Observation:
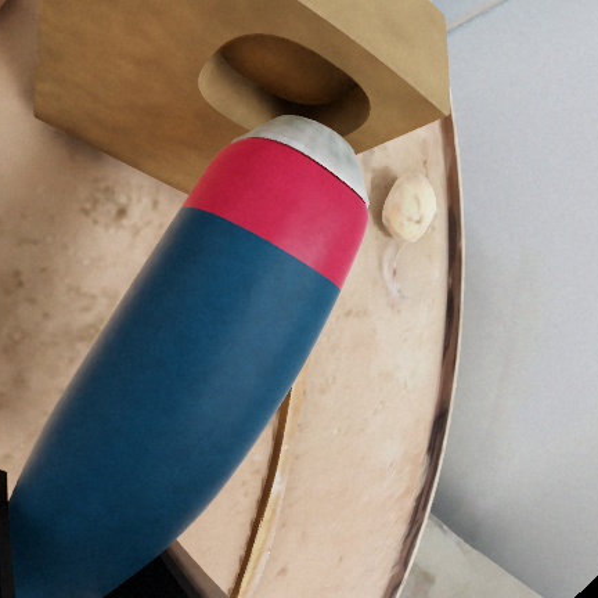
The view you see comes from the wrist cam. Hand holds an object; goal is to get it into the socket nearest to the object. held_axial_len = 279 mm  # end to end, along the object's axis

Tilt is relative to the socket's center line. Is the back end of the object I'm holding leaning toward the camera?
No.

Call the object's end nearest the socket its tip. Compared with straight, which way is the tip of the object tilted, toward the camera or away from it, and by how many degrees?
Toward the camera, 6.3°

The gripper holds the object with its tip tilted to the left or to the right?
The tip is tilted to the right.

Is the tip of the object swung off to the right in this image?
Yes.

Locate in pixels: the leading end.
(315, 139)

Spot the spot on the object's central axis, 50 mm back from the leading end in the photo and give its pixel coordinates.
(186, 371)

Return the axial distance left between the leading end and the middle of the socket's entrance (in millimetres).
7.0 mm

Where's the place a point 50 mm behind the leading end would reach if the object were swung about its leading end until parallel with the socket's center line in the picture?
(237, 398)

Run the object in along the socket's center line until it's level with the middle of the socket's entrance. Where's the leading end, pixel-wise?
(321, 110)
